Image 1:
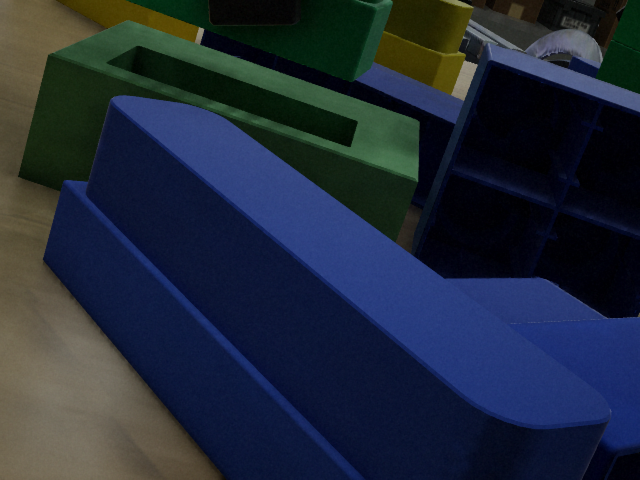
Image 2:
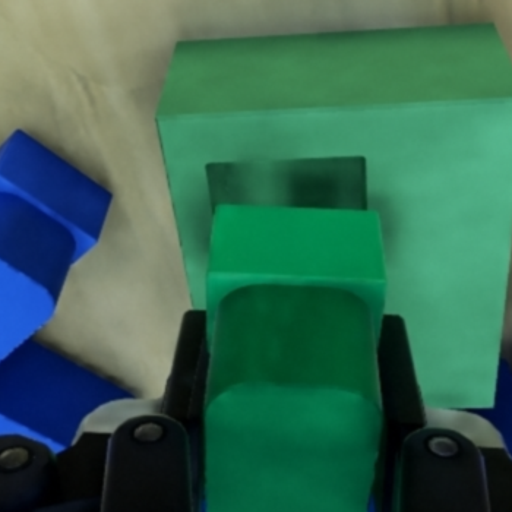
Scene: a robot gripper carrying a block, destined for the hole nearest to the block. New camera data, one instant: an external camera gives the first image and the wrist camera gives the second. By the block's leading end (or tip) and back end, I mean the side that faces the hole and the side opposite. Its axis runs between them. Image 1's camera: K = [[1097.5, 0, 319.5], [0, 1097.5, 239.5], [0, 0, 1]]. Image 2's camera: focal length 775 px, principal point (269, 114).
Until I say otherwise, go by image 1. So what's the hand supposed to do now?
Turn the block 6° counterclockwise, as seen from its back end. Move the block 2 mm right. Then slide it straight in.
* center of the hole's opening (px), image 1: (238, 93)
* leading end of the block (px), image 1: (249, 34)
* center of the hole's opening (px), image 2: (295, 274)
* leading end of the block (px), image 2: (290, 322)
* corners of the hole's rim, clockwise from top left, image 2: (204, 163), (365, 155), (370, 366), (237, 369)
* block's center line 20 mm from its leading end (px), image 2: (289, 402)
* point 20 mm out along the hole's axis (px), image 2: (294, 342)
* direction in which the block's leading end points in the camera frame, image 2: [0.03, -0.54, 0.84]
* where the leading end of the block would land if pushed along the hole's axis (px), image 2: (291, 268)
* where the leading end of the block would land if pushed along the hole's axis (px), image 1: (231, 92)

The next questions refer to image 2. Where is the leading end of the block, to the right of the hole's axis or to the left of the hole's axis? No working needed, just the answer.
left

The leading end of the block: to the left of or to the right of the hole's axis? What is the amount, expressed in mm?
left, 1 mm
